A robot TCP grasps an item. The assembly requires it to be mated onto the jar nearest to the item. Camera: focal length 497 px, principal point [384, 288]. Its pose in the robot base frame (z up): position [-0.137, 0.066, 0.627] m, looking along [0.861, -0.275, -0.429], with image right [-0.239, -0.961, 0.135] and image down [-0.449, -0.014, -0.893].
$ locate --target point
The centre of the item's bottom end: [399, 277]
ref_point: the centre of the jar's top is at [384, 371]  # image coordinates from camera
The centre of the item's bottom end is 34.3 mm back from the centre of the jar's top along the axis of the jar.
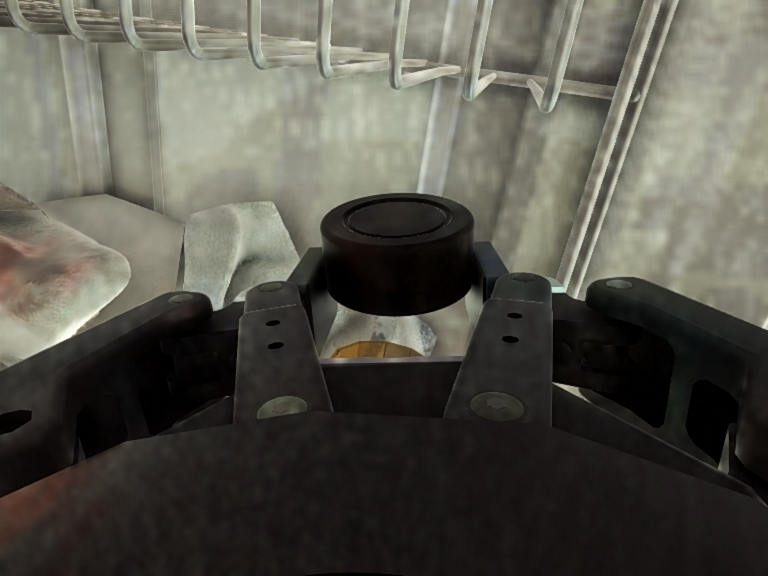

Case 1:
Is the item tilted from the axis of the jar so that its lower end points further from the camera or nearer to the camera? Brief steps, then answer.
If it were straight, the item would be seen about 66° from end-on
It's seen about 62° from end-on
Its rear end leans 66 - 62 = 4° nearer to the camera, so its lower end points further from the camera
=> further
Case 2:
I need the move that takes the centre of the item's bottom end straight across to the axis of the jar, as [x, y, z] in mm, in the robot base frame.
[0.0, -0.1, 0.0]
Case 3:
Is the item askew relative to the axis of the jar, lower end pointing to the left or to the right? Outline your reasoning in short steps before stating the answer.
Lower end at [399, 277]
10 mm back along its center line: [398, 247]
If it were straight, that would be at [404, 246]
The difference has a component of 5.9 px to the left
At about 3.44 px/mm, that's 5.9 / 3.44 = 1.7 mm
Its rear end leans asin(1.7 / 10) = 10° that way, so its lower end points to the right
=> right
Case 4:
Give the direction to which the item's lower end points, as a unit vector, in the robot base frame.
[0.01, -0.19, -0.98]
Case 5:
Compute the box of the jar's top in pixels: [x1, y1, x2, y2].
[326, 340, 441, 409]
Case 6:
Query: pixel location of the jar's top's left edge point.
[326, 361]
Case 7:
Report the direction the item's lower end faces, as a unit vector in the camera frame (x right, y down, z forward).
[0.04, 0.88, 0.48]
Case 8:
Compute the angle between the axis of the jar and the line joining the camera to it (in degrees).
55 degrees
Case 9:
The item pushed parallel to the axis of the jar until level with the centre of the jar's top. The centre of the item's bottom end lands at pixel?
[383, 371]
